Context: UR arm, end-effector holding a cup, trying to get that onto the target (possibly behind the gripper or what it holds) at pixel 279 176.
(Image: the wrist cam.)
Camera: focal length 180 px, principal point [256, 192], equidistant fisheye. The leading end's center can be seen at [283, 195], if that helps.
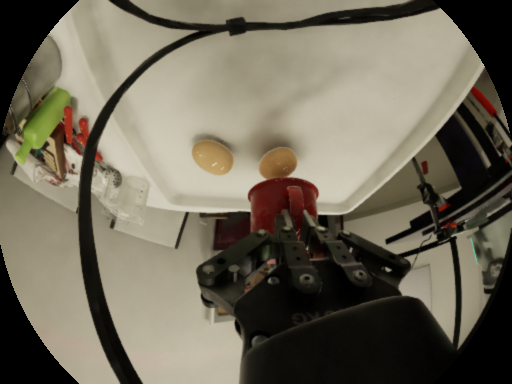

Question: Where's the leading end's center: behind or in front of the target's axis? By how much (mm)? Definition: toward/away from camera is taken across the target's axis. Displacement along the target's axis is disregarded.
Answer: Unclear from this view: somewhere between 4.0 mm in front and 7.0 mm behind. I'd look again from closer, or from another side.
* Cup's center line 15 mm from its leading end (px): [283, 205]
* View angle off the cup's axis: 63°
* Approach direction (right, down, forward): [0.02, -0.88, 0.47]
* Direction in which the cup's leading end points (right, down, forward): [0.02, -0.88, 0.48]
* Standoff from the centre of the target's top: 28.6 mm
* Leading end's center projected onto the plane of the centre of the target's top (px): [282, 176]
